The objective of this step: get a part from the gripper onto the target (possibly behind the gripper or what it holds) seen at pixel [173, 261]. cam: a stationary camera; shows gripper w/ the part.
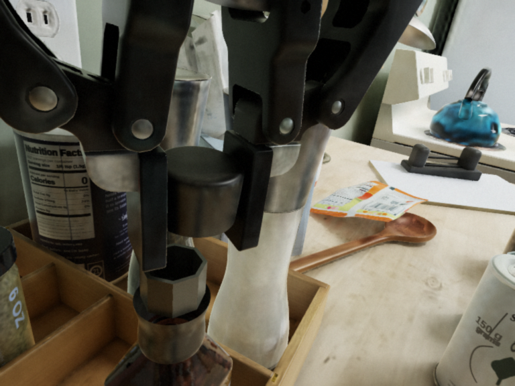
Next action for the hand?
Tilt the part's upper end 2° left and 5° farther from the camera, pivoting on its lower end. Move the part 6.5 mm left and 4.3 mm closer to the camera. Then guide it straight on.
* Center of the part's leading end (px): x=195, y=212
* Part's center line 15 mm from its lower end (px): x=199, y=172
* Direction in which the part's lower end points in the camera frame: [-0.17, 0.86, 0.48]
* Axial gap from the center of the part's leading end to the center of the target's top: 16.6 mm
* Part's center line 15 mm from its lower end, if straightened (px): x=197, y=170
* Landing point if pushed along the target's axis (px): x=193, y=254
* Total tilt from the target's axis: 5°
